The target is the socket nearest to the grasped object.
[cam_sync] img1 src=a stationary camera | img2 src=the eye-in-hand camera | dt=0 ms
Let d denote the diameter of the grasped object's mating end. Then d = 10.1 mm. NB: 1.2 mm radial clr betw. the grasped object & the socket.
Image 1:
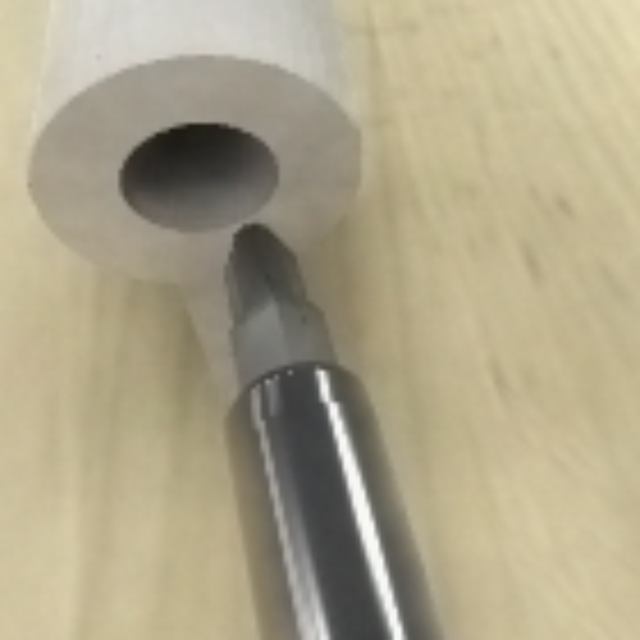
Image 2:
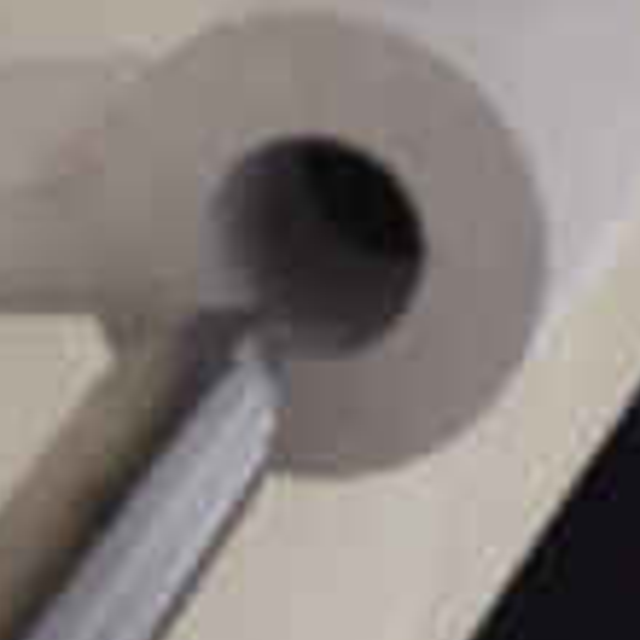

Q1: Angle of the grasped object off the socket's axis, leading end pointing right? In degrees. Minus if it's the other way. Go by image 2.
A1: 1.4
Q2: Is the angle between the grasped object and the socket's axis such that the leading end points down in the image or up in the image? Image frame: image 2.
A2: Up
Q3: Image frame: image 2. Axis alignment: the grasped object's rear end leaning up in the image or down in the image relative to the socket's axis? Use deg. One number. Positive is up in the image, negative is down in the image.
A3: -7.4
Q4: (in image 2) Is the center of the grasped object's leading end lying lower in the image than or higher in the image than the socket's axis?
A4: Lower
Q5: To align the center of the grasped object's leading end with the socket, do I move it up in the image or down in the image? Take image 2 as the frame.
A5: Up
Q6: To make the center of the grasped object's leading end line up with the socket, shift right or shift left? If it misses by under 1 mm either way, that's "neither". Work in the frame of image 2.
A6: Right
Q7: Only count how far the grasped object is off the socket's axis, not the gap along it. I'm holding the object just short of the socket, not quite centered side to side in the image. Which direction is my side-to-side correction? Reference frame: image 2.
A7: Rightward.
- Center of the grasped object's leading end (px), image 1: (251, 232)
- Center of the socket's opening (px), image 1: (200, 180)
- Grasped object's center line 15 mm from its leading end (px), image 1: (294, 408)
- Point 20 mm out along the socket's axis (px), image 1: (207, 415)
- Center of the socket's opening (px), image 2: (311, 248)
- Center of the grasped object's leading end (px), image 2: (254, 326)
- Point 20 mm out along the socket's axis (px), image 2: (227, 328)
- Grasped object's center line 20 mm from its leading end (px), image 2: (157, 462)
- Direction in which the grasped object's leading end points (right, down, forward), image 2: [0.25, -0.31, 0.92]
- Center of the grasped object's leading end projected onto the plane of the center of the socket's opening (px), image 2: (271, 310)
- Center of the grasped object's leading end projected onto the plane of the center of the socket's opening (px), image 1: (248, 193)
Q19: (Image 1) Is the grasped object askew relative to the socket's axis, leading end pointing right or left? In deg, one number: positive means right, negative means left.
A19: -7.5
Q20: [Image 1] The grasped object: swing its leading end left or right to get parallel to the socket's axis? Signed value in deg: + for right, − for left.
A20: 7.5
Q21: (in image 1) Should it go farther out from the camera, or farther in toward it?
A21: Farther in toward the camera, 2.0 mm.
